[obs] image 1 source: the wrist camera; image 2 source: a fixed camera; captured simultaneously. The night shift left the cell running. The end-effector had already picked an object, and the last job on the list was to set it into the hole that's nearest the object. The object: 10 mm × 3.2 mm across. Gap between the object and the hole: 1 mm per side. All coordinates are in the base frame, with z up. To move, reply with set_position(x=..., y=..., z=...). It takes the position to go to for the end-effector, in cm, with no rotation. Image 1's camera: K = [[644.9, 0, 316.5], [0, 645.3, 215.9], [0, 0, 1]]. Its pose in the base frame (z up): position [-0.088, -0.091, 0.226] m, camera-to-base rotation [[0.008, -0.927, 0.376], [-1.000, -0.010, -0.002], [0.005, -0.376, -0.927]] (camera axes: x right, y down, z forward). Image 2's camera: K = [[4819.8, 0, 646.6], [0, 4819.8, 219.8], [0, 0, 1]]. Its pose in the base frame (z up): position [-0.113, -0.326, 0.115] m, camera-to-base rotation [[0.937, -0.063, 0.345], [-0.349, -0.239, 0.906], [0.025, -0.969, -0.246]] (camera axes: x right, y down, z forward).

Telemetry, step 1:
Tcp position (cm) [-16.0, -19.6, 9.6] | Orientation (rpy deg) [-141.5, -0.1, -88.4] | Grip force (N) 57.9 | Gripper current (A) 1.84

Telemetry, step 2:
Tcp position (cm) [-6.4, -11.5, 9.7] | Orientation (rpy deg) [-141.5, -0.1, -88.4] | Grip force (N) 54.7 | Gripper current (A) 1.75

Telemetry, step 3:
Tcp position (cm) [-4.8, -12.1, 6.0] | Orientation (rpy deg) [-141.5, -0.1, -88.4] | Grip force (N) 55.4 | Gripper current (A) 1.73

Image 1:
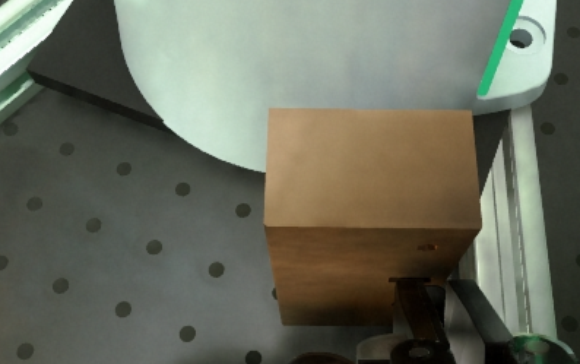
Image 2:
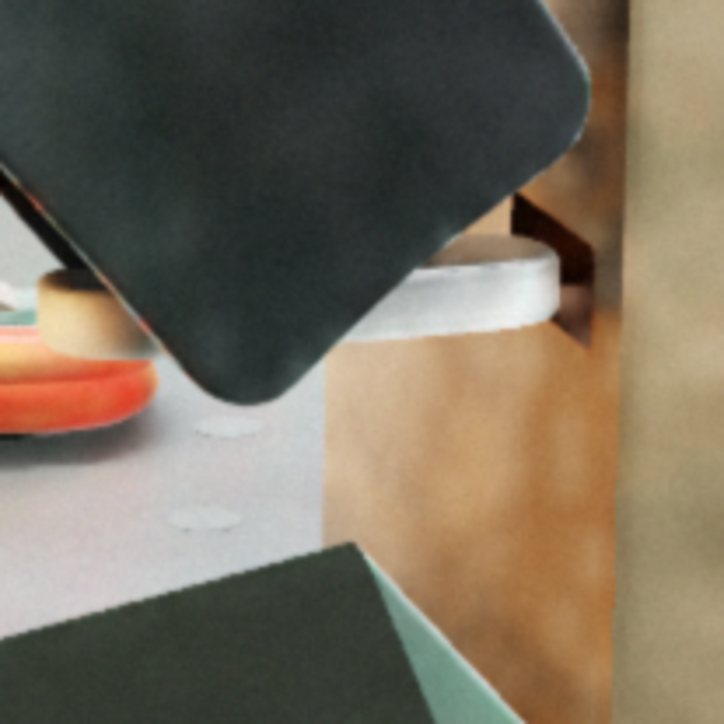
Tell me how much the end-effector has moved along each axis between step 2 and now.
[1.6, -0.6, -3.7]
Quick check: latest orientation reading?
[-141.5, -0.1, -88.4]
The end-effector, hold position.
set_position(x=-4.8, y=-12.1, z=6.0)
